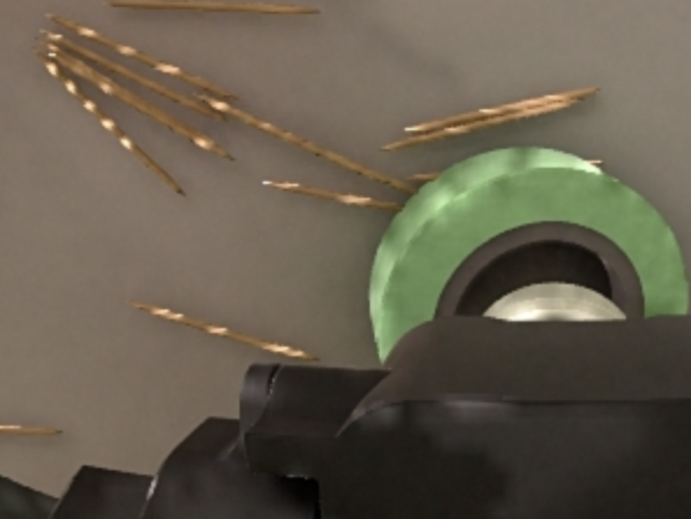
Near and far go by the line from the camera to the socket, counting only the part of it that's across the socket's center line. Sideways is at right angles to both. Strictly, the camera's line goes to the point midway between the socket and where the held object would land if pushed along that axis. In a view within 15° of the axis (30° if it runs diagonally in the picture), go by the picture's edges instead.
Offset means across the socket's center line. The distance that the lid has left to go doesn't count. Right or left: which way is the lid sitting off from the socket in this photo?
left

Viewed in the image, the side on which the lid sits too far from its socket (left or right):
Left

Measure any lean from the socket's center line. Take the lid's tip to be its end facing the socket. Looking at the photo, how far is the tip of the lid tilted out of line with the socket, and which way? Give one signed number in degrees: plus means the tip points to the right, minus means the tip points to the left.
15°

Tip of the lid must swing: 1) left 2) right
1

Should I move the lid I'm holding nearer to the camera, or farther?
I should move it nearer.

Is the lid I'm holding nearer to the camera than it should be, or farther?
It's farther than it should be.

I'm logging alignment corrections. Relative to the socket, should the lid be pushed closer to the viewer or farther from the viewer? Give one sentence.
It should be pushed closer to the viewer.
